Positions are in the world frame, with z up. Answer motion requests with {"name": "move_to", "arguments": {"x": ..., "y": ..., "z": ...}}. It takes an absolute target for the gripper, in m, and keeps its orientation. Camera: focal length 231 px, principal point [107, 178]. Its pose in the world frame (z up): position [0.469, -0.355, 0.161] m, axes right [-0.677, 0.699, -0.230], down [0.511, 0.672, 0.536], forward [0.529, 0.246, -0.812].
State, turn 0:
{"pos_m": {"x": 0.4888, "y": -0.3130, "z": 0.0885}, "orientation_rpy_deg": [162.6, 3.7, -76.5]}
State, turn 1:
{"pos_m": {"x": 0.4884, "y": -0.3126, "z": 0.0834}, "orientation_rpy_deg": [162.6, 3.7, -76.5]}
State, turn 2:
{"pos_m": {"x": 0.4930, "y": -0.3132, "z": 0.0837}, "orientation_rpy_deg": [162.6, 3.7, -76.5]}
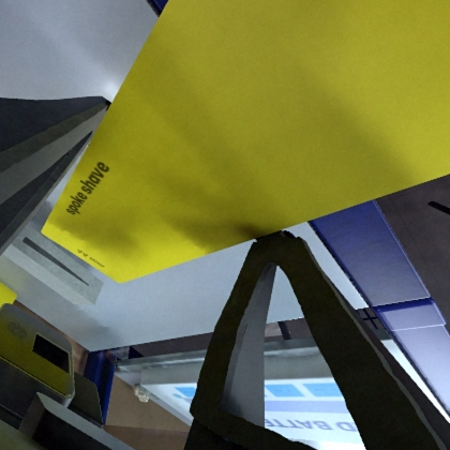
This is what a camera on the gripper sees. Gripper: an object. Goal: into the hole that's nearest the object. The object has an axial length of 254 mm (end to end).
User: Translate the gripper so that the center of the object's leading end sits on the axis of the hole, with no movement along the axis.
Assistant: {"name": "move_to", "arguments": {"x": 0.4926, "y": -0.3126, "z": 0.0824}}
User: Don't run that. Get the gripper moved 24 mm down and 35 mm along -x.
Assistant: {"name": "move_to", "arguments": {"x": 0.4580, "y": -0.3132, "z": 0.0597}}
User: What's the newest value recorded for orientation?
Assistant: [162.6, 3.7, -76.5]
